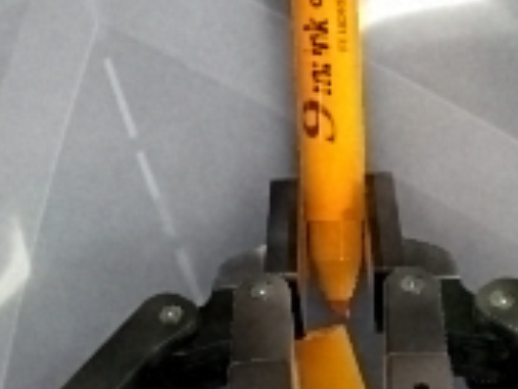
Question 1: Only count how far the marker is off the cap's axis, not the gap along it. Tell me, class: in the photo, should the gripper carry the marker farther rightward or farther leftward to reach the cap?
It should carry it farther leftward.
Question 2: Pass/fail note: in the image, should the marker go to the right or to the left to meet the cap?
To the left
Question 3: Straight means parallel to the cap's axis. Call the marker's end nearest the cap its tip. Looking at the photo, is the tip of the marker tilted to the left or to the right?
To the left.
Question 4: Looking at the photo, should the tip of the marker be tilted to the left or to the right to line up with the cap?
To the right.
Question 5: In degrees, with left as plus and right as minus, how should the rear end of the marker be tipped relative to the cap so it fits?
+12.6°
